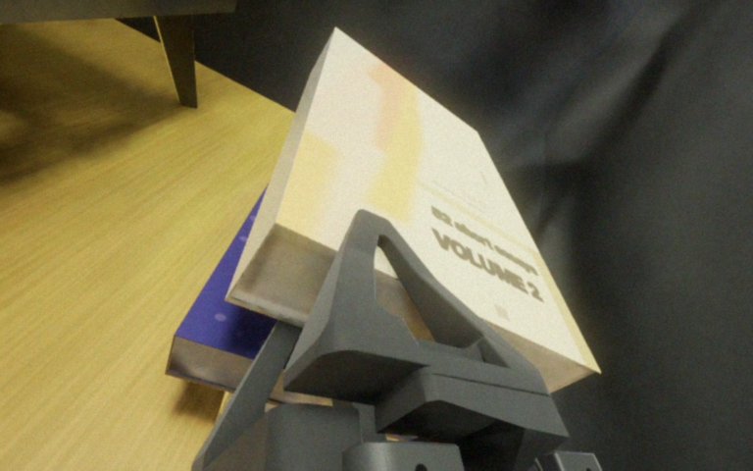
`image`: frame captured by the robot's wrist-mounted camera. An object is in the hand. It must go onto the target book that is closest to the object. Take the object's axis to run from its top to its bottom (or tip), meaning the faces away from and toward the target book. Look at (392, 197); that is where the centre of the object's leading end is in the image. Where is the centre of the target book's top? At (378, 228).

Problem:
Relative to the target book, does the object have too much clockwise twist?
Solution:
No.

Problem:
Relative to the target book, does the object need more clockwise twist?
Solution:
Yes.

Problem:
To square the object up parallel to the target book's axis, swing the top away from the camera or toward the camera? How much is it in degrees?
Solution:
away, 1°

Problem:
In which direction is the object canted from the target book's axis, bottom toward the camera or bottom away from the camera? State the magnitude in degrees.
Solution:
away, 1°

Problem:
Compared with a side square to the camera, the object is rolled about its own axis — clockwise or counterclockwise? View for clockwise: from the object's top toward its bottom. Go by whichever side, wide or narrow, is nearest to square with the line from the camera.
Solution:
counterclockwise

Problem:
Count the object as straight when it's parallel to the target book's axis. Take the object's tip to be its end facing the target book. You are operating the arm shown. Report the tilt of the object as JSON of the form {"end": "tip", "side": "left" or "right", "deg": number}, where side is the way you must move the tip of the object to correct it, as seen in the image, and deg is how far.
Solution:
{"end": "tip", "side": "right", "deg": 9}

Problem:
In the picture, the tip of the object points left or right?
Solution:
left
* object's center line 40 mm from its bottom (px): (426, 158)
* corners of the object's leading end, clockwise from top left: (310, 72), (447, 163), (527, 406), (224, 300)
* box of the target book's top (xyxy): [172, 121, 520, 442]
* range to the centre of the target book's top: 28.1 cm
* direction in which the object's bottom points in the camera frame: [-0.57, 0.62, 0.54]
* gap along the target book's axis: 0.0297 m
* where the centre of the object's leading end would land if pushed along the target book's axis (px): (374, 227)
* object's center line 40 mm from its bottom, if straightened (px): (419, 152)
